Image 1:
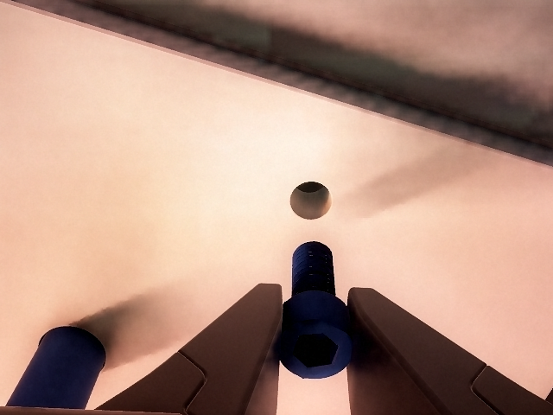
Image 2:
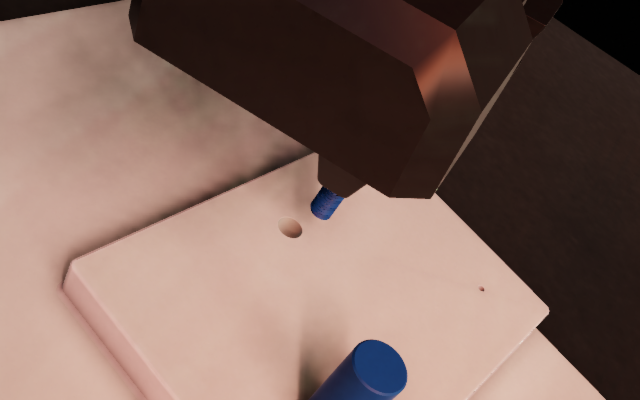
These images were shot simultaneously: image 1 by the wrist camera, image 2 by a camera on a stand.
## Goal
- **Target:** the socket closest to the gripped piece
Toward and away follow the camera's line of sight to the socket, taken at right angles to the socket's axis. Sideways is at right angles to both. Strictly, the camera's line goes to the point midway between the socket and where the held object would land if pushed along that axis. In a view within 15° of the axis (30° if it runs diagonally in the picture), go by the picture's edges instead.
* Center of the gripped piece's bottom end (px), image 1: (312,256)
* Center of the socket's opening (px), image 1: (311,201)
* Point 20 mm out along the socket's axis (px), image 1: (313,246)
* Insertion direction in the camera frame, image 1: [0.02, -0.44, 0.90]
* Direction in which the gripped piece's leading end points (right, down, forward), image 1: [0.03, -0.46, 0.89]
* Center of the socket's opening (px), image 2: (290,227)
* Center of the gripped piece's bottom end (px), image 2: (320,210)
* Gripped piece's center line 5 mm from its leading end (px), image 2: (326,201)
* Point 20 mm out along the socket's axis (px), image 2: (313,190)
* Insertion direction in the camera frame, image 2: [-0.42, 0.63, 0.66]
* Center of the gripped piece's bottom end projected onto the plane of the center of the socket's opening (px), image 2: (302,236)
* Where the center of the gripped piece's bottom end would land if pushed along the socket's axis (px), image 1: (310,223)

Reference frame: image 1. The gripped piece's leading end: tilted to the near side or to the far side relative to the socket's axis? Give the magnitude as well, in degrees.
Near side, 1°

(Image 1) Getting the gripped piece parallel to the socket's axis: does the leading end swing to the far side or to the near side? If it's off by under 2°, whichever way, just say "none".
none

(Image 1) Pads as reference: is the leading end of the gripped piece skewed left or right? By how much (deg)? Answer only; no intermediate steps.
Right, 1°

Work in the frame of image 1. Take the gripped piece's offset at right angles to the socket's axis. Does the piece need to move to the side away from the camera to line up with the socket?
No

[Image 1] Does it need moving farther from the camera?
No.
